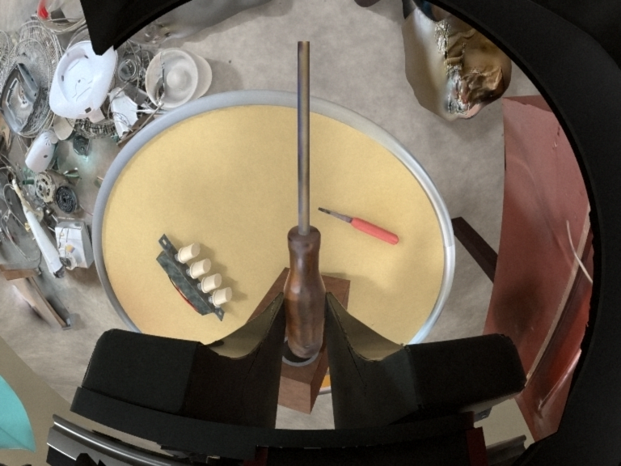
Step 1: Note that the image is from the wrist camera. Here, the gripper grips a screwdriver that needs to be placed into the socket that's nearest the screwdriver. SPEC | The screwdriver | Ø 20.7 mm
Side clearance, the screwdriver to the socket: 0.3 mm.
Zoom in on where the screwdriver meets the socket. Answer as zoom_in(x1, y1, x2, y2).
zoom_in(240, 230, 410, 400)
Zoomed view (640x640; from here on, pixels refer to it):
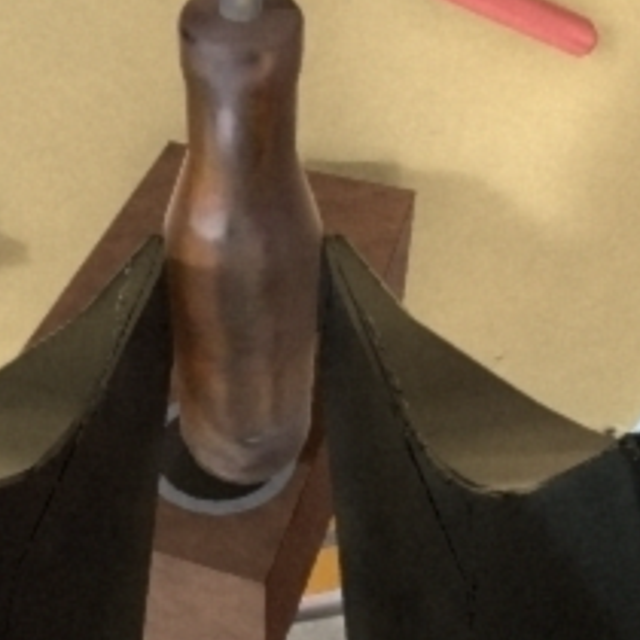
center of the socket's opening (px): [218, 450]
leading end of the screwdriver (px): [245, 442]
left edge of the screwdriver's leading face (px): [189, 443]
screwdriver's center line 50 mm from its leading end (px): [243, 230]
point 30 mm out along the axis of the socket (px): [213, 330]
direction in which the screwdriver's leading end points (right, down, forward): [-0.01, 0.84, 0.54]
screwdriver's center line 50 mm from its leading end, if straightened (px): [242, 213]
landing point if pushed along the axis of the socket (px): [245, 459]
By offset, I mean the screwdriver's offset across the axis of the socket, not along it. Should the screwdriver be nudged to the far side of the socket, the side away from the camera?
Yes
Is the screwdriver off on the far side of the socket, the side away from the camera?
No
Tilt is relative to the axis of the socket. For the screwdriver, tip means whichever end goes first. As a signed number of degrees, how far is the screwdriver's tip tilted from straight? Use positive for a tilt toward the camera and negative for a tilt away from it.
-4°
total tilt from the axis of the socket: 4°
